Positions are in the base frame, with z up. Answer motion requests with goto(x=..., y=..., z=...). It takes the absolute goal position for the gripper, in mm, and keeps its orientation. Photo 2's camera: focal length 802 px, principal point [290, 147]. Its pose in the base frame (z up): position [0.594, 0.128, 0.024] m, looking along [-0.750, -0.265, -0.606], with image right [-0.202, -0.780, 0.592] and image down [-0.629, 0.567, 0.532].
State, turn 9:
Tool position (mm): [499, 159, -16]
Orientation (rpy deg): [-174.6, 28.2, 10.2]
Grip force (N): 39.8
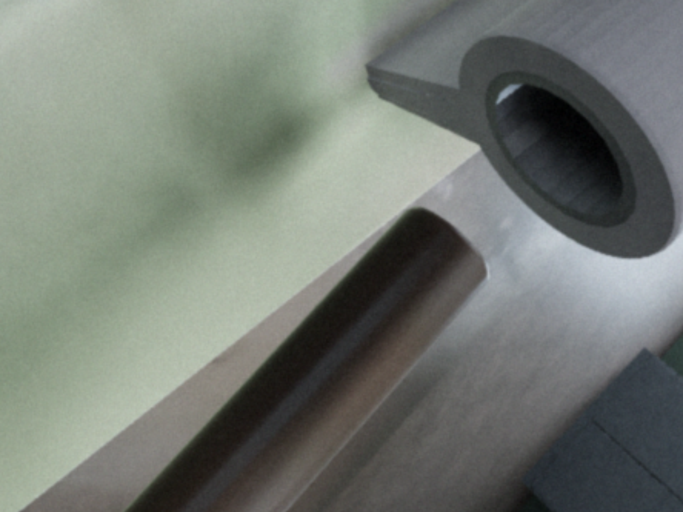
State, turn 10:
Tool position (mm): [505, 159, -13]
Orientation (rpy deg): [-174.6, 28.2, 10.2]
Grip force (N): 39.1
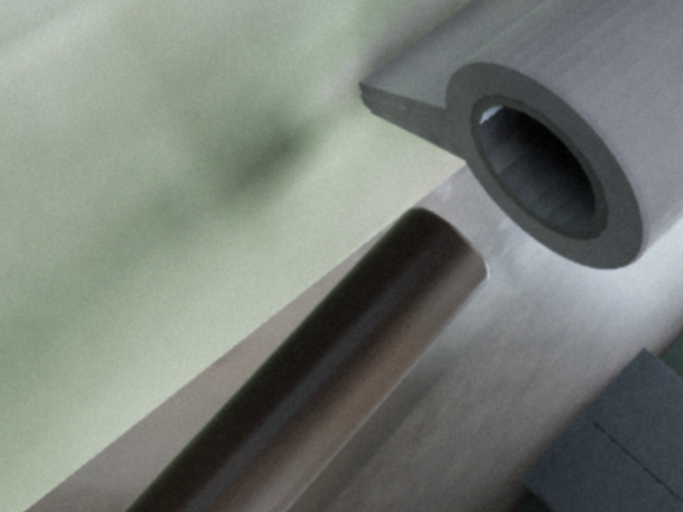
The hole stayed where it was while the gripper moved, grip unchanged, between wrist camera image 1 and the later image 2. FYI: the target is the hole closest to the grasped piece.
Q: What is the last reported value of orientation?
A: [-174.6, 28.2, 10.2]
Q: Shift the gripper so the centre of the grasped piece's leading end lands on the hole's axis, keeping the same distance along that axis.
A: goto(x=505, y=159, z=-13)
